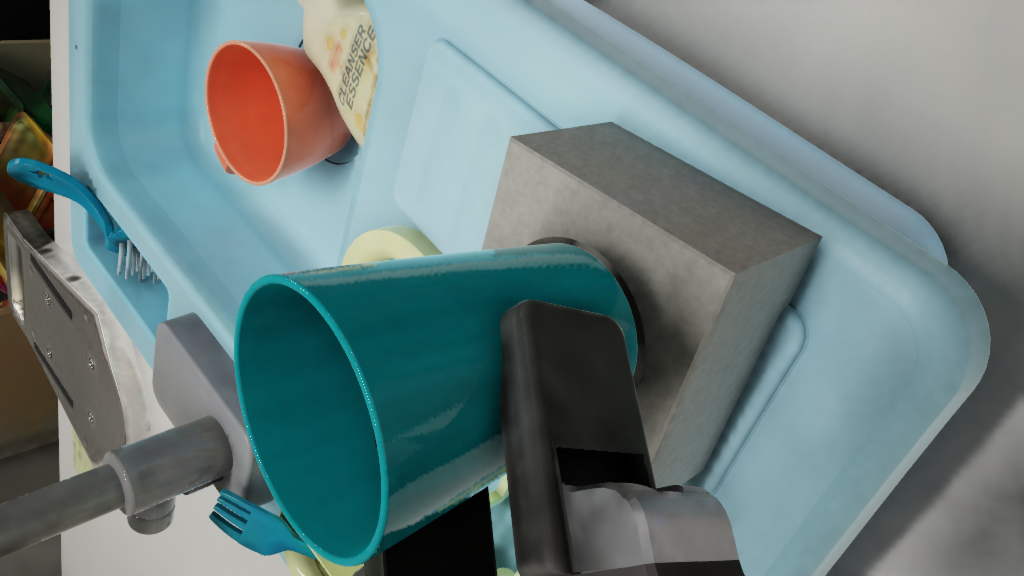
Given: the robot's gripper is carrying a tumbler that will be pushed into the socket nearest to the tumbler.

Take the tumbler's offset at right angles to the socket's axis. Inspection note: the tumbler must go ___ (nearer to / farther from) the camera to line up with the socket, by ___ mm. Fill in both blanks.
Farther from, 10 mm
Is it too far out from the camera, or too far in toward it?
Too far in toward the camera, 10 mm.
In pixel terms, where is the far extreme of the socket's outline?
[508, 353]
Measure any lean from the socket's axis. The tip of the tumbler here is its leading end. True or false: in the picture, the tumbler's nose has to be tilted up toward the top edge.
True
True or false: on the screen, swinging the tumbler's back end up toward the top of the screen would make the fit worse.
True
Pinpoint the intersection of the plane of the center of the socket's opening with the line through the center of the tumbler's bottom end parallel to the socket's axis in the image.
[604, 314]
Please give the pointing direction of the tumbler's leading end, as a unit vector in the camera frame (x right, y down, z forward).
[0.74, -0.21, 0.64]
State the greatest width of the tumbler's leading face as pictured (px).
175 px
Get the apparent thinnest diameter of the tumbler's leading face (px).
119 px
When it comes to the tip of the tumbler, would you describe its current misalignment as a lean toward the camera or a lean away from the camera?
Toward
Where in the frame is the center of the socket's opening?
[566, 329]
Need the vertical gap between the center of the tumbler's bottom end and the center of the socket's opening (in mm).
9 mm
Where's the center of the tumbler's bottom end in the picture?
[571, 327]
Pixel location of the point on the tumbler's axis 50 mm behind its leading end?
[320, 415]
